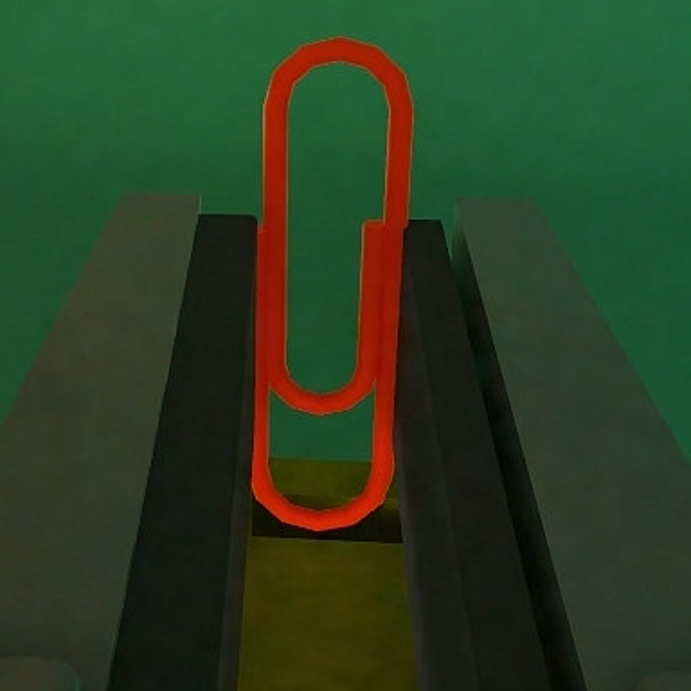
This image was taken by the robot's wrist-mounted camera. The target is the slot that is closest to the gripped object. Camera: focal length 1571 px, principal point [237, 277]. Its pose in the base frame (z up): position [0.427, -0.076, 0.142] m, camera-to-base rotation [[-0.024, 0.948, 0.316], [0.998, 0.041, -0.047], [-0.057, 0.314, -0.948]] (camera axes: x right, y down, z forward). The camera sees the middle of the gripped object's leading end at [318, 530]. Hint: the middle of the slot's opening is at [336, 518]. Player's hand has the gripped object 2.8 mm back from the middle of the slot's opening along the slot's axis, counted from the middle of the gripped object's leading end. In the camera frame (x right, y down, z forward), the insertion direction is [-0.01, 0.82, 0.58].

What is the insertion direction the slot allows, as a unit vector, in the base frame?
[0.96, 0.00, -0.29]
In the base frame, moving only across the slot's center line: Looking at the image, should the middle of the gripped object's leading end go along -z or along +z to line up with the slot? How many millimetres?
3.8 mm -z
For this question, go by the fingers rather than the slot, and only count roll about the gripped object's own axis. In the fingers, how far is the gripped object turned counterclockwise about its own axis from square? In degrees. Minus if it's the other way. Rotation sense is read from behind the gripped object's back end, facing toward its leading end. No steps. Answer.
-1
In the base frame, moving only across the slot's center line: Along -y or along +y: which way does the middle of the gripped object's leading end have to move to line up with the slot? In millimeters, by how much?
1.1 mm +y
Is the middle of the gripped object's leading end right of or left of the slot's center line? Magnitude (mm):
1.0 mm left
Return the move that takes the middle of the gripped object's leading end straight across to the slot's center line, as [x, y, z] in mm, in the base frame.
[-1.1, 1.1, -3.8]
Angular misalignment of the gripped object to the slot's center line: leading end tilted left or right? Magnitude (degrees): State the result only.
1 degree right
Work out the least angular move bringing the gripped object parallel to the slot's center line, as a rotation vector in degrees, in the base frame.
[0, 12, -1]
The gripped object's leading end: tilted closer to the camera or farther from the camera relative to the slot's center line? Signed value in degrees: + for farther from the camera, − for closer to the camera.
-12
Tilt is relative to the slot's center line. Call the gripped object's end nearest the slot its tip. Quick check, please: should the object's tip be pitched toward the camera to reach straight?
No
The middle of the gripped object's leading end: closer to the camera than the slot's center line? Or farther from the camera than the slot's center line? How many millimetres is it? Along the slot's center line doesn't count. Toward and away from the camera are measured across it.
4.0 mm closer
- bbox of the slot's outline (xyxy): [244, 492, 429, 544]
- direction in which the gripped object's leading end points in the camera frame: [0.00, 0.92, 0.40]
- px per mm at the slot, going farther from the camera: 12.1
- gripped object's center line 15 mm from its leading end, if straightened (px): [329, 310]
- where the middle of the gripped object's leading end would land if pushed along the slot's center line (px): [316, 566]
